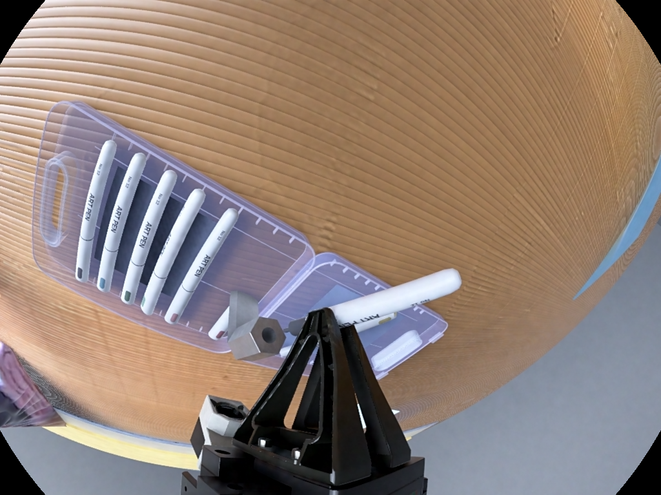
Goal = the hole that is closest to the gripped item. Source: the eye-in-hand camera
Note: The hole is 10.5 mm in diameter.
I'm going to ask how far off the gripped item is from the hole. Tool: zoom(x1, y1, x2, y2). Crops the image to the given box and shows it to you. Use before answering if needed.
zoom(220, 270, 320, 370)
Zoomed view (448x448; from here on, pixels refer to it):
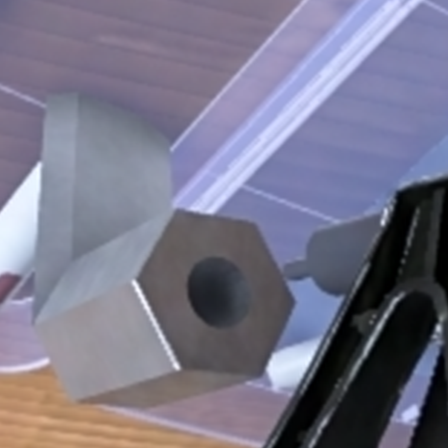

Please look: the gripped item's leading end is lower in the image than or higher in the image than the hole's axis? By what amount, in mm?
Lower, 1 mm

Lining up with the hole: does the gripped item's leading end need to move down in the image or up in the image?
Up

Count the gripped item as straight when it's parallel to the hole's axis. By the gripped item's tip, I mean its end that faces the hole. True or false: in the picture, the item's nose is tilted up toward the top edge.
True

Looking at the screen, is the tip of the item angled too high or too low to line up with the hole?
Too high

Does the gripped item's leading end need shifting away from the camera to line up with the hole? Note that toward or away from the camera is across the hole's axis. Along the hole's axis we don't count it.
No

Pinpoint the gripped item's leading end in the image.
(285, 272)

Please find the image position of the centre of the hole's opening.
(219, 292)

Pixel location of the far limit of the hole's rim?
(247, 281)

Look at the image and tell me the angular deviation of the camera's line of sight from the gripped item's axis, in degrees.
41 degrees

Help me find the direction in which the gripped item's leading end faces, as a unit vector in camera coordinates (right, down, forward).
[-0.76, 0.36, 0.55]

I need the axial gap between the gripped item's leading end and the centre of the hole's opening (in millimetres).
13 mm

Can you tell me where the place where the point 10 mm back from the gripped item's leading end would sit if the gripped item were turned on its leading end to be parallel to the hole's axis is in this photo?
(329, 254)

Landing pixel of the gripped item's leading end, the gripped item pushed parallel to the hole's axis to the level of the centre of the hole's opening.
(232, 293)
